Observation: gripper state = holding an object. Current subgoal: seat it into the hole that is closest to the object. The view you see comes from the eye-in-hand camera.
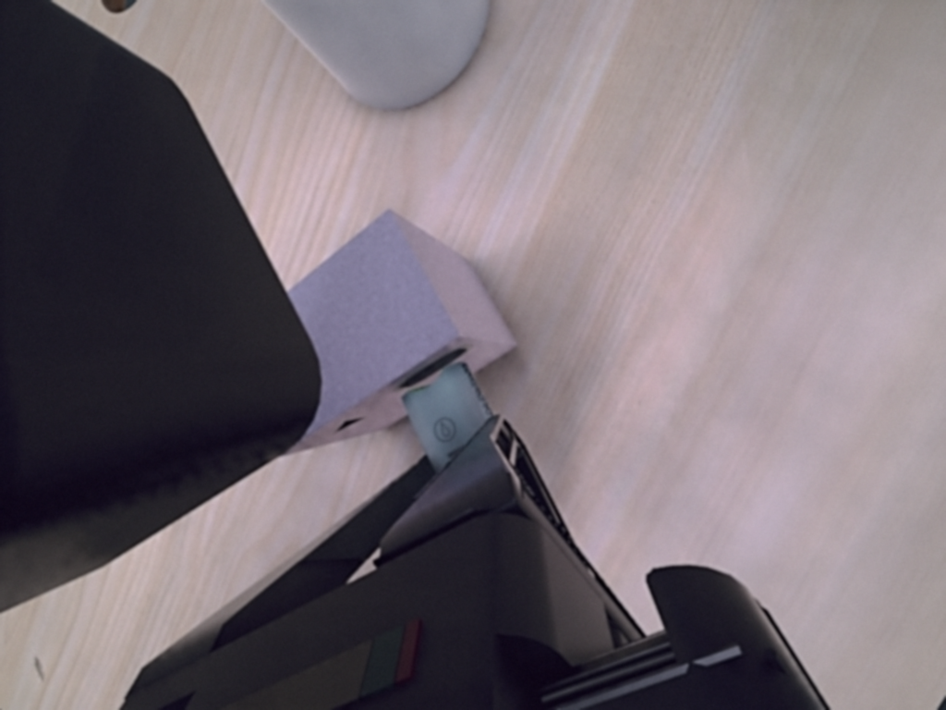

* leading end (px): (434, 380)
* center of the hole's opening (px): (433, 368)
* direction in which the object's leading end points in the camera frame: [-0.44, -0.85, 0.28]
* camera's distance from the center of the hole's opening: 14.4 cm
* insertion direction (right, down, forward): [-0.48, -0.86, 0.20]
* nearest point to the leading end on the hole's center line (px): (438, 378)
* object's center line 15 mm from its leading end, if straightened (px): (455, 421)
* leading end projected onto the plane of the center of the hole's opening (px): (428, 370)
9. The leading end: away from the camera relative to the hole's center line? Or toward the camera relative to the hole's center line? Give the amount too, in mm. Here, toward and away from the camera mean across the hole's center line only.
0.7 mm toward
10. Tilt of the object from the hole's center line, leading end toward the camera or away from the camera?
away
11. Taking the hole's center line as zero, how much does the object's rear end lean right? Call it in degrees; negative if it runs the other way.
-2
